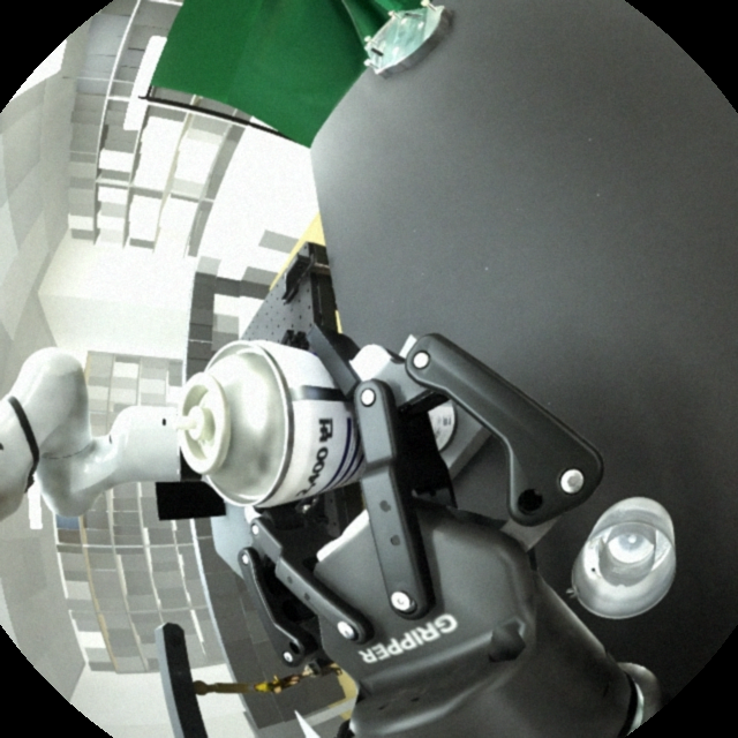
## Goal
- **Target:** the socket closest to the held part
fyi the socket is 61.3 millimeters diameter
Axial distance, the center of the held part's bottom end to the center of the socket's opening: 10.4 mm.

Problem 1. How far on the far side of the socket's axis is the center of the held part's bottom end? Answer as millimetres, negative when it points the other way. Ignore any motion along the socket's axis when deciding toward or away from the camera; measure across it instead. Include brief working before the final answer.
Leading end at (419, 418), socket at (427, 418)
Gap along the axis ≈ 10.4 mm
Pushed straight in, it lands at (427, 418)
Its miss has a component of 0.5 px nearer to the camera
Scale that way ≈ 0.93 px/mm
Offset = 0.5 / 0.93 = 0.5 mm
Final answer: -0.5

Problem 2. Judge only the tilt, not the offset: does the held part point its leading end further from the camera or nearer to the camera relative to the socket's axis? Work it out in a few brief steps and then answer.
If it were straight, the held part would be seen about 42° from end-on
It's seen about 22° from end-on
Its tail end leans 42 - 22 = 20° nearer to the camera, so its leading end points further from the camera
Final answer: further

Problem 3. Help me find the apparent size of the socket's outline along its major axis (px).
75

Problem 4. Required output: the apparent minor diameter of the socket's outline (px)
57

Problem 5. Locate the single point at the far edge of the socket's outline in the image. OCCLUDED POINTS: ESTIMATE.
(401, 420)

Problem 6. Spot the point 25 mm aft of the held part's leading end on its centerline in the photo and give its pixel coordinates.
(406, 419)

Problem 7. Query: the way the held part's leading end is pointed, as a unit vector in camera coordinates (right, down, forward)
[0.52, 0.12, 0.85]

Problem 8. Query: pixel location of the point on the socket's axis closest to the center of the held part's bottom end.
(418, 419)

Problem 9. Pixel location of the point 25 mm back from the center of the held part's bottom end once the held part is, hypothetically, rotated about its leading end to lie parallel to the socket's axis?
(396, 419)
